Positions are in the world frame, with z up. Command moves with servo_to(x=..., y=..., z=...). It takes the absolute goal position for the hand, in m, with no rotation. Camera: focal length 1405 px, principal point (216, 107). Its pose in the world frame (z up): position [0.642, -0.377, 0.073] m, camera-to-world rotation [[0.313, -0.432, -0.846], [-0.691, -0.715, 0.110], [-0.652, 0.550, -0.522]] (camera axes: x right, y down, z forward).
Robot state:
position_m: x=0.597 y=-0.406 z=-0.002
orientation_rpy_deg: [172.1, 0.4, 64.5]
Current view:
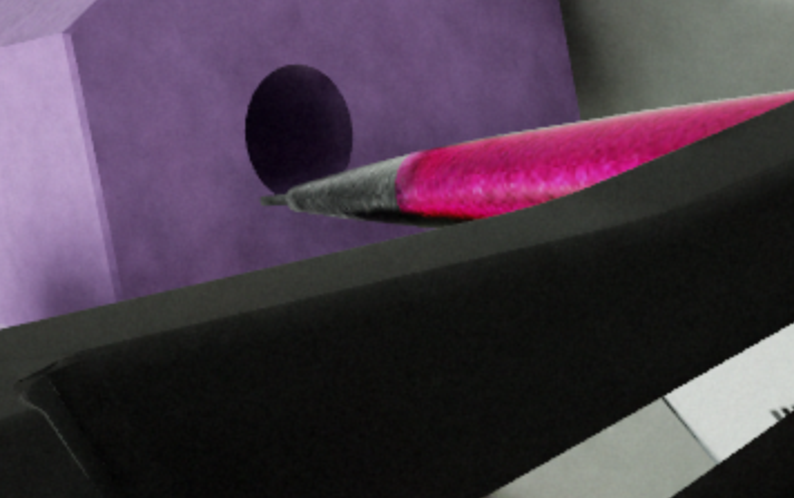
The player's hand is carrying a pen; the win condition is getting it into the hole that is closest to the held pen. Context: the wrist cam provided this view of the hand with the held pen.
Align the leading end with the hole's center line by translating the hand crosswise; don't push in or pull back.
servo_to(x=0.598, y=-0.404, z=-0.010)
